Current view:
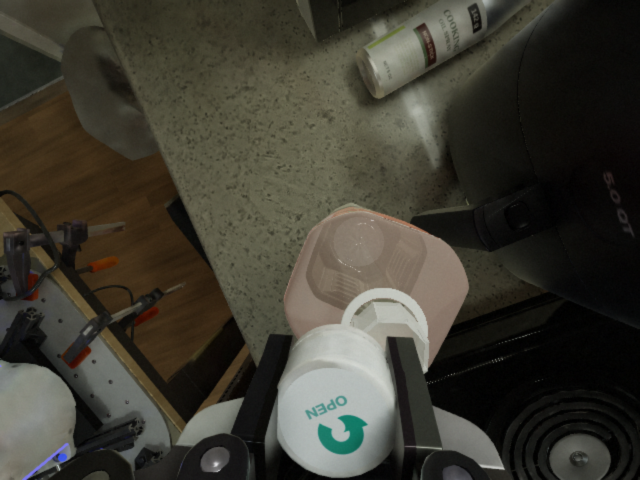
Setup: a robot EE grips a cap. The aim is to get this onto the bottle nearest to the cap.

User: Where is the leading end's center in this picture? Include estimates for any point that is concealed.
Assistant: [338, 374]
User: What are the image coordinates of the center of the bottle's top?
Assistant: [391, 354]
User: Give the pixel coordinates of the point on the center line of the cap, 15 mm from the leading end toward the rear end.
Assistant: [336, 403]
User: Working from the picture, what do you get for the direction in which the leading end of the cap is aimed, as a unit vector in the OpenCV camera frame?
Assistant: [0.07, -0.10, 0.99]
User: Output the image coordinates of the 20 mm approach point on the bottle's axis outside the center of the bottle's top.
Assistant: [400, 388]
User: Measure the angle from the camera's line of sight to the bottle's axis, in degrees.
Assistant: 26
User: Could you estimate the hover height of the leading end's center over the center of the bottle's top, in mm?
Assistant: 10
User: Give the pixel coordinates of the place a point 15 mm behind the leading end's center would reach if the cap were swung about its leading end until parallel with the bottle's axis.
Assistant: [336, 404]
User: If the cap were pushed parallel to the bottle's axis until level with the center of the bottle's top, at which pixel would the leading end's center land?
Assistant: [339, 359]
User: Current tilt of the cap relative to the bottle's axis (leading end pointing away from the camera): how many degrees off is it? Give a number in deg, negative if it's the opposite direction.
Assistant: 1
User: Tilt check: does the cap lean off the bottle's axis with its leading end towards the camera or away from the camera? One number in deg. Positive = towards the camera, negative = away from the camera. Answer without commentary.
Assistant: -1
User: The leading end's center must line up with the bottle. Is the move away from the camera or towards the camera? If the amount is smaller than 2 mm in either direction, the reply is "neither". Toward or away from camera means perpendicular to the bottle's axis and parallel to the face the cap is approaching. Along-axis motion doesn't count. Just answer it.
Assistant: neither
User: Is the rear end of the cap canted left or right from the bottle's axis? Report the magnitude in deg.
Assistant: 1° right
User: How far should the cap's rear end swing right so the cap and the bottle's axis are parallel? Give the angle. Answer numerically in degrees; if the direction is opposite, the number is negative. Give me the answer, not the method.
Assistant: -1
